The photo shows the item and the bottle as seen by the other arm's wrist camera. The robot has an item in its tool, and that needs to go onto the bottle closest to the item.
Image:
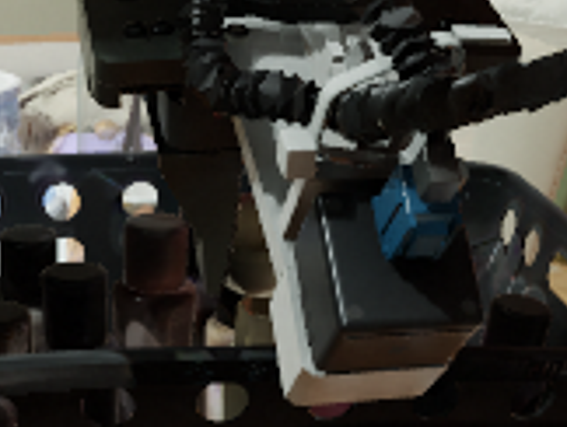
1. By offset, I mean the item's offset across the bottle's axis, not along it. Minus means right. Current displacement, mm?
5.5 mm
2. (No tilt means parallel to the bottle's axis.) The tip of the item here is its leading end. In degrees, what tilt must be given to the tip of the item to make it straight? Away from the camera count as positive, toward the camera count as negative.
-25°
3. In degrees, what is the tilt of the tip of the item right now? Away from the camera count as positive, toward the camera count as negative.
+25°
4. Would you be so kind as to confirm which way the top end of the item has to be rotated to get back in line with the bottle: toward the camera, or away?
Away
